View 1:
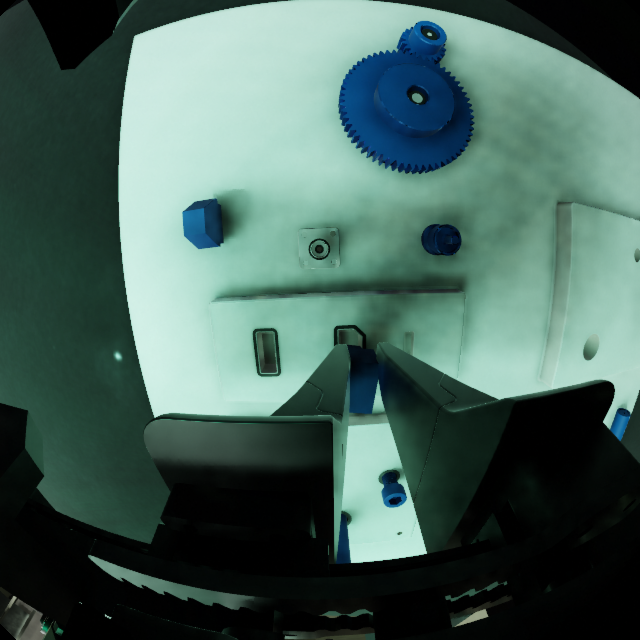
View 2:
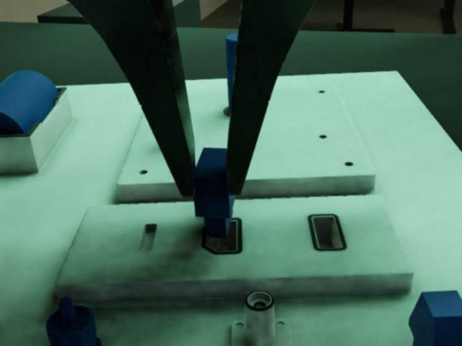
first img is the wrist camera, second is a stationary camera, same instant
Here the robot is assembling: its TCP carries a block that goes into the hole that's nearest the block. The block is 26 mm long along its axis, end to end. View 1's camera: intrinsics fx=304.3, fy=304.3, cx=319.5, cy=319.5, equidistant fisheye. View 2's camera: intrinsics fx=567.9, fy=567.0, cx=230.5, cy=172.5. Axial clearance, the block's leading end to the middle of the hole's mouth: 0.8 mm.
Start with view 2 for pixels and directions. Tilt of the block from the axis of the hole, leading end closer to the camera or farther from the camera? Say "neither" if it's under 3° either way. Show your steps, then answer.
If it were straight, the block would be seen about 57° from end-on
It's seen about 55° from end-on
Its rear end leans 57 - 55 = 2° closer to the camera, so its leading end points farther from the camera
So: neither
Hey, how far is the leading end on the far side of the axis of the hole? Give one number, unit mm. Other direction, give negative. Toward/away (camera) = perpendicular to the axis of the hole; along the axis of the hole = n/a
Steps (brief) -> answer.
View 2: leading end at (219, 224), hole at (222, 235)
View 1: leading end at (353, 362), hole at (350, 349)
Let g be the gap along the axis, d the offset away from view 2's camera, and s the offset to the right in view 2
s ≈ -0.8 mm
In view 2 it looks 4.1 mm out along the axis: 0.83 g + 0.56 d = 4.1
In view 1 it looks 6.1 mm out along the axis: 0.37 g + 0.91 d - 0.18 s = 6.1
Solving: g = 0.7 mm, d = 6.3 mm
So: +6.3
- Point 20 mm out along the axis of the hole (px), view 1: (355, 368)
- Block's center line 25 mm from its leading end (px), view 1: (360, 387)
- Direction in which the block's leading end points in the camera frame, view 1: [0.00, -0.23, 0.97]
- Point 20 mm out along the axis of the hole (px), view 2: (218, 187)
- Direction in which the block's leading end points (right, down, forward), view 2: [0.04, 0.87, 0.50]
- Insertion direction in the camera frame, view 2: [0.05, 0.88, 0.47]
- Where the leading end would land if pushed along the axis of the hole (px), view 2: (219, 226)
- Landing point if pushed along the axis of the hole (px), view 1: (353, 362)
